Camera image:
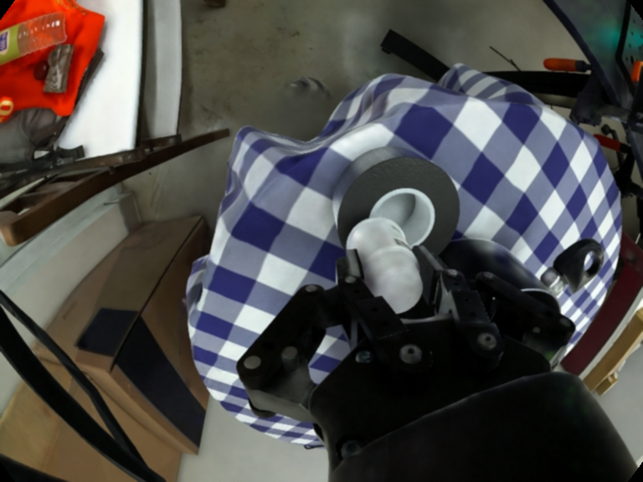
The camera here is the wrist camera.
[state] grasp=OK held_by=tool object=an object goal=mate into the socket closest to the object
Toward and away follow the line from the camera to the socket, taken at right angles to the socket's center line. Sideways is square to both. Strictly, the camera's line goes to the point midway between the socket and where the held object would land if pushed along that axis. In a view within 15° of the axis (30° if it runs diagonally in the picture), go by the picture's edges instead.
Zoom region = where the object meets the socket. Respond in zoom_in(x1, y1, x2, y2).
zoom_in(230, 160, 470, 400)
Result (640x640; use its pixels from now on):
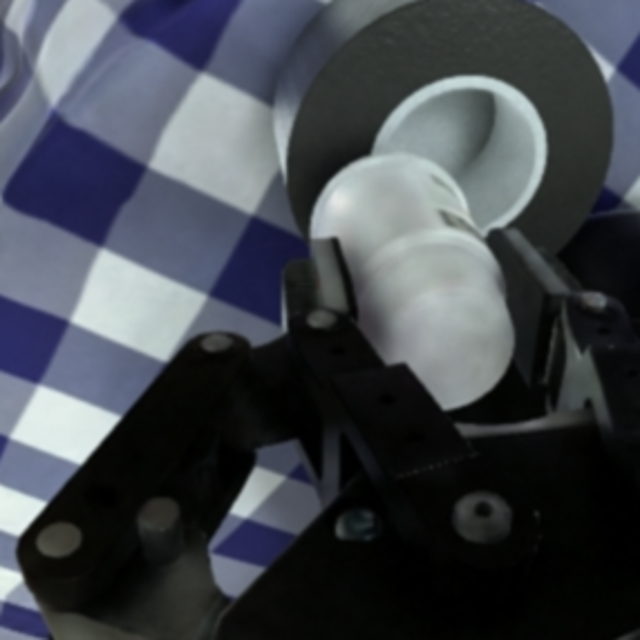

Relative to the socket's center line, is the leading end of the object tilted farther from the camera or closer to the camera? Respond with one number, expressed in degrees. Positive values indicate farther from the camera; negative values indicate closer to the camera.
+10

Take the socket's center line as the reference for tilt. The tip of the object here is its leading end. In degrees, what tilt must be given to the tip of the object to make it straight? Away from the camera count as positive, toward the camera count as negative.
-10°

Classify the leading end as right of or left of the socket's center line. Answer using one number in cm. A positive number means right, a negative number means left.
-2.73

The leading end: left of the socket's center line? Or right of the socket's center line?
Left

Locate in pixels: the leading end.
[389, 228]

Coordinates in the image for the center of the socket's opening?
[460, 165]

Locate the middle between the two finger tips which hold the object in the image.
[411, 266]

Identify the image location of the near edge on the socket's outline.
[426, 99]

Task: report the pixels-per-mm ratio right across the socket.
3.3

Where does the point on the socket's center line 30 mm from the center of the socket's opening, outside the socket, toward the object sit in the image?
[494, 214]

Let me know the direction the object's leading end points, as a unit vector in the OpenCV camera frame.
[0.02, -0.34, 0.94]

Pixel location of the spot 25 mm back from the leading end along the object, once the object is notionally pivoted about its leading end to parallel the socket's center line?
[410, 279]

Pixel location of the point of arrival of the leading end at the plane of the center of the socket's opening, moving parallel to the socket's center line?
[378, 201]
